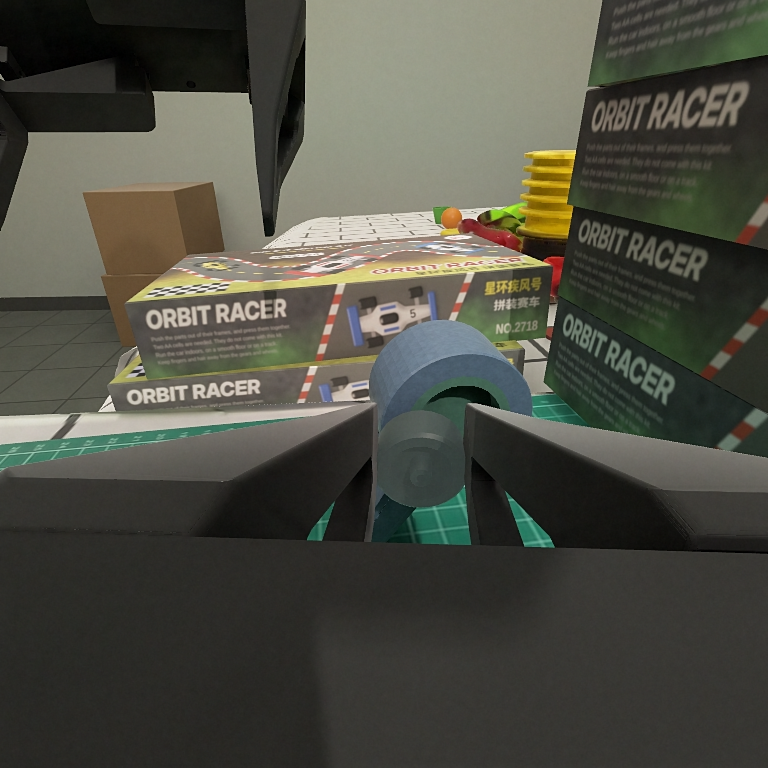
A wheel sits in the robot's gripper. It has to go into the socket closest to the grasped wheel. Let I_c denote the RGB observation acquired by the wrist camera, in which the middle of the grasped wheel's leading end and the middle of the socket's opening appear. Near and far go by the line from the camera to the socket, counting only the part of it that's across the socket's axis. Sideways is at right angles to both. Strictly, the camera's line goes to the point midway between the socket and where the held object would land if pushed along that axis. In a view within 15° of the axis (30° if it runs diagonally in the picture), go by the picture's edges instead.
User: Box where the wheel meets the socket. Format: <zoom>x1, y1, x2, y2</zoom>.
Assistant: <zoom>270, 230, 590, 550</zoom>
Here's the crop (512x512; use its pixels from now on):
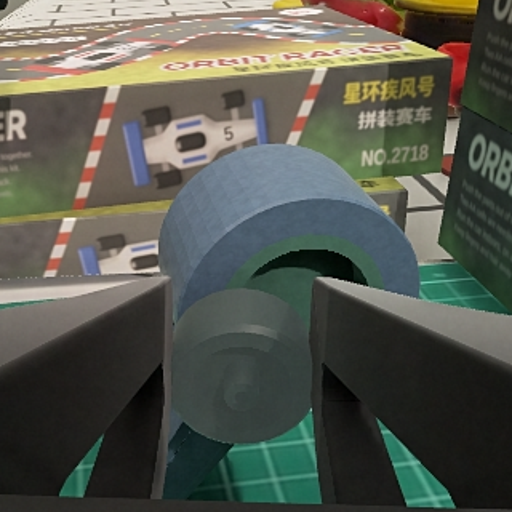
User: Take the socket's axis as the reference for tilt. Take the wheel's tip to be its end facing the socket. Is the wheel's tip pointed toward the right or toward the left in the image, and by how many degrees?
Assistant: Toward the right, 11°
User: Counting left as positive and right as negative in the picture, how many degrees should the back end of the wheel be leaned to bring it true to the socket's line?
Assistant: -11°
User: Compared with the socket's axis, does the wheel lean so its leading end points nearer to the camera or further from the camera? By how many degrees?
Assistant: Further, 6°
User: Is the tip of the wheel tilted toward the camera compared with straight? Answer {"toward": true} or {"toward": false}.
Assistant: {"toward": false}
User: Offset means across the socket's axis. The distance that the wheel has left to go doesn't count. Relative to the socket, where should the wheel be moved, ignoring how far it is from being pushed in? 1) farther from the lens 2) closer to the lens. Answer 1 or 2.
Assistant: 1
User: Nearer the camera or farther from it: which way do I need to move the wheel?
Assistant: Farther from it.
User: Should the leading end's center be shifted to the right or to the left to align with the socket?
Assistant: Right
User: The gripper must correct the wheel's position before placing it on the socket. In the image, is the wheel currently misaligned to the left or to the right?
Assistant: To the left
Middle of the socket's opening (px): (301, 312)
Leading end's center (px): (240, 345)
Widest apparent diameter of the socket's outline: 143 px
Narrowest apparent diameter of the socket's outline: 114 px
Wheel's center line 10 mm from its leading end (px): (241, 386)
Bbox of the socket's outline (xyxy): [232, 249, 369, 370]
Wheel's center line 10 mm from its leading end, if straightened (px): (256, 386)
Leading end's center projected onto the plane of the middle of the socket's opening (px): (228, 314)
